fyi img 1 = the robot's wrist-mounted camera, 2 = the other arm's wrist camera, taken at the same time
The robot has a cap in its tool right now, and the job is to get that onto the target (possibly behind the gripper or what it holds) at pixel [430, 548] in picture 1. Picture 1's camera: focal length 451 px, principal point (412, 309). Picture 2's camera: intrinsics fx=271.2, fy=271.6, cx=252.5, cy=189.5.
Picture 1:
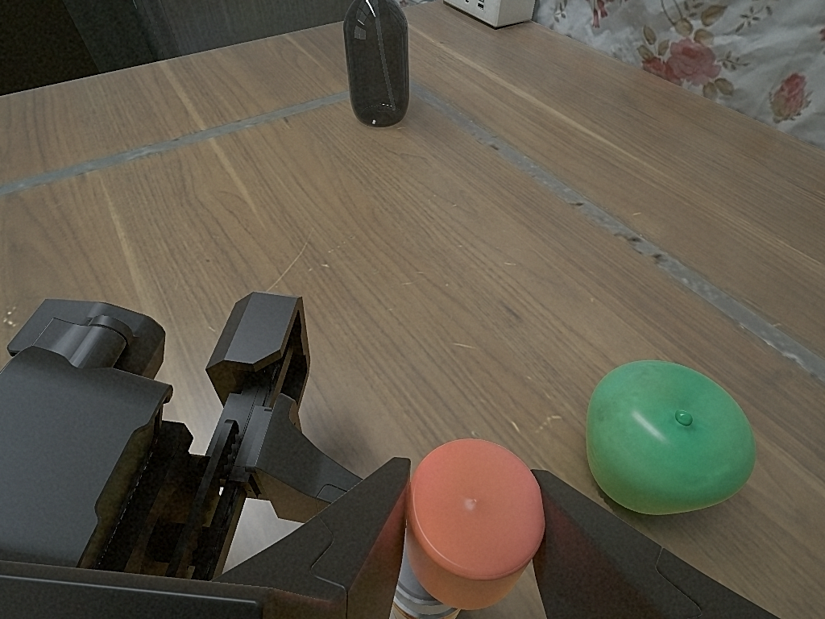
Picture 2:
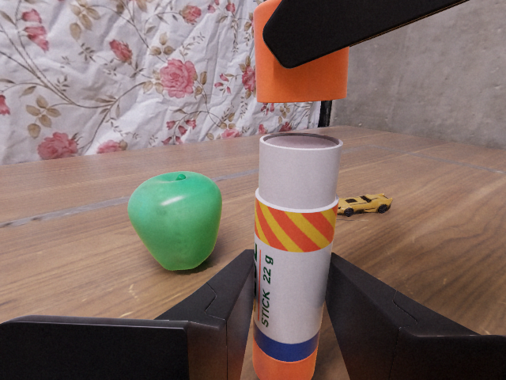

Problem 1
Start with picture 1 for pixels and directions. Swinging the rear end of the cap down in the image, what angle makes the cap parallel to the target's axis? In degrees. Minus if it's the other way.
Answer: 4

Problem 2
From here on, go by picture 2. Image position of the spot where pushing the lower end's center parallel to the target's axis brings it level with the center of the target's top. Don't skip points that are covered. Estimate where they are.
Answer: (297, 134)

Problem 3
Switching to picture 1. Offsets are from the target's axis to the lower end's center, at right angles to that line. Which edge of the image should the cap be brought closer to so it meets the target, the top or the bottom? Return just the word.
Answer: top

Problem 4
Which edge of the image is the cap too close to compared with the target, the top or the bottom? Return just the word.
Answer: bottom

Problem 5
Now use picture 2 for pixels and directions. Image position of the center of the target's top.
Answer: (300, 139)

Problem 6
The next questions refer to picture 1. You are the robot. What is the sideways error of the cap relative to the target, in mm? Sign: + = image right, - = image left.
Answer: +7.7 mm

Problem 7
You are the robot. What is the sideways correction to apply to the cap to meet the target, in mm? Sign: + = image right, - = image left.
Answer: -7.7 mm

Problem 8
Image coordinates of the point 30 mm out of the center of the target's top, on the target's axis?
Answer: (434, 514)

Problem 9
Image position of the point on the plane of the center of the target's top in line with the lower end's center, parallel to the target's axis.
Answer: (460, 551)

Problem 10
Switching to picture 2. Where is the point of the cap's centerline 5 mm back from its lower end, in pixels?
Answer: (300, 82)

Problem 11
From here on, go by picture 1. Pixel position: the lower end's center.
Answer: (464, 540)

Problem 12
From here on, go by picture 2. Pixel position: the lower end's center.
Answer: (300, 99)

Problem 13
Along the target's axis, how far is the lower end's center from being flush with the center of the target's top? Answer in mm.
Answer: 11.0 mm

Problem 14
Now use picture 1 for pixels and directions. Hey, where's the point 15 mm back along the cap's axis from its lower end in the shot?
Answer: (471, 518)

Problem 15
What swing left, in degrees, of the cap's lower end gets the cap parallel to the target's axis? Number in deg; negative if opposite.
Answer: -1

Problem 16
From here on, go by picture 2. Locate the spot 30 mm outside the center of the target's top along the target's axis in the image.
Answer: (309, 24)
